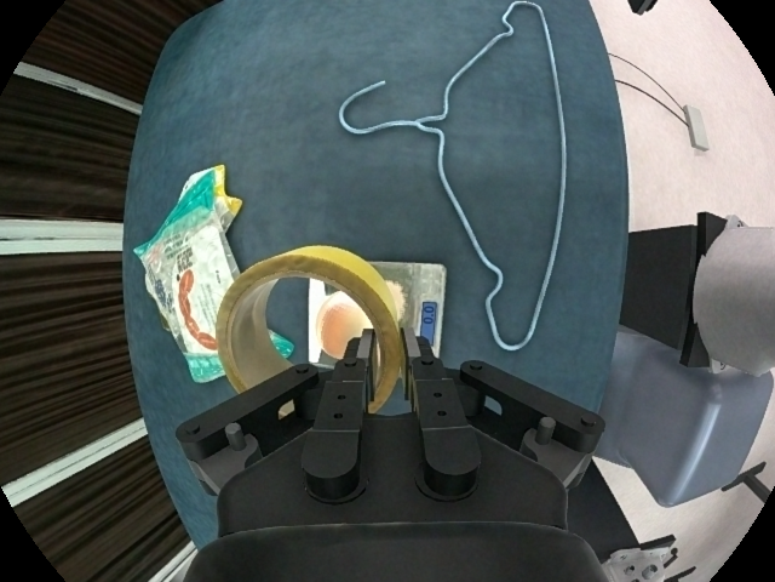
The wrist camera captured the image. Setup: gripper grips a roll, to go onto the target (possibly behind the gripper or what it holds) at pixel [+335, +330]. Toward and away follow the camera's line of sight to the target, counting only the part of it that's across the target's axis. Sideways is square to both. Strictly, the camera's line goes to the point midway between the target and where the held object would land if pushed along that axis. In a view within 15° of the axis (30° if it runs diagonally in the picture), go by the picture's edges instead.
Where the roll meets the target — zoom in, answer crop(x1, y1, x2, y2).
crop(210, 210, 430, 430)
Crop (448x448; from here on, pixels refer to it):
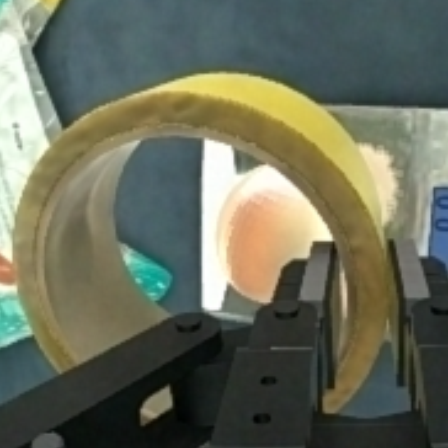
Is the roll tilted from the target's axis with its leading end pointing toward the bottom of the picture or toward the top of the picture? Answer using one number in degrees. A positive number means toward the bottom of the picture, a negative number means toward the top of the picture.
-12
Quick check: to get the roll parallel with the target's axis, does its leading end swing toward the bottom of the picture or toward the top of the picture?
down
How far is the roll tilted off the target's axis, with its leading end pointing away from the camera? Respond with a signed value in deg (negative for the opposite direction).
7
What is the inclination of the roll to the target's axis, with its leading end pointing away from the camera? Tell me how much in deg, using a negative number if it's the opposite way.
7
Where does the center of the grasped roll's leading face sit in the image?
x=227, y=228
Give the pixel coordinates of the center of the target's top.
x=255, y=245
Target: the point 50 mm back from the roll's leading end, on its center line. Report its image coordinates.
x=187, y=292
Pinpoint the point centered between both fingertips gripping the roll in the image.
x=364, y=285
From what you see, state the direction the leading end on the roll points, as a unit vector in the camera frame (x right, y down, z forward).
[0.00, -0.23, 0.97]
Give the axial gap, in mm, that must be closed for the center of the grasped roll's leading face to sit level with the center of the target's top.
22.8 mm
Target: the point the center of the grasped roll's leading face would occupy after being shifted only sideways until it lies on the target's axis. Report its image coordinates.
x=229, y=260
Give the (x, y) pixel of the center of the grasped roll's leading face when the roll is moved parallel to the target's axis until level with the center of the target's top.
x=253, y=215
